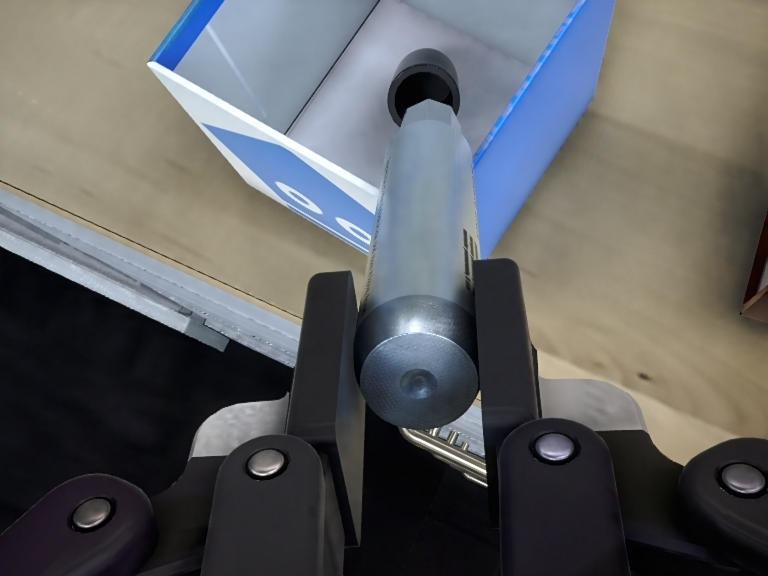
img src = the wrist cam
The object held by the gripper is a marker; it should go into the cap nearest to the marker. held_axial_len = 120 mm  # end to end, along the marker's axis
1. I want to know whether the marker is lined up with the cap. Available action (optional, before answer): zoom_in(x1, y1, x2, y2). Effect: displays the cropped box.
zoom_in(330, 0, 560, 230)
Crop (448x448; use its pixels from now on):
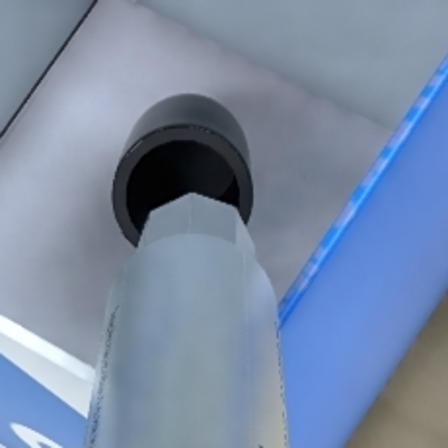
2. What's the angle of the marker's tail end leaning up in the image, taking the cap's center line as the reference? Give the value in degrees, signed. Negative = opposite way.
-4
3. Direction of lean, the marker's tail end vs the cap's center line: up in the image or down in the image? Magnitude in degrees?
4° down
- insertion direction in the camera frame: [0.07, -0.42, 0.91]
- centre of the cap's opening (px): [182, 197]
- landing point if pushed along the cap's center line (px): [199, 194]
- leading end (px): [194, 251]
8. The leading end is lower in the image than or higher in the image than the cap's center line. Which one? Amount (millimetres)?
0.6 mm higher
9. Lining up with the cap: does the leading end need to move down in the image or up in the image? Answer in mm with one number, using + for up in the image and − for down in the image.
-0.6
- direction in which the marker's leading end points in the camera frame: [0.06, -0.48, 0.87]
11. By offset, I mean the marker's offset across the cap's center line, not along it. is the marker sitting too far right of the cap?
yes
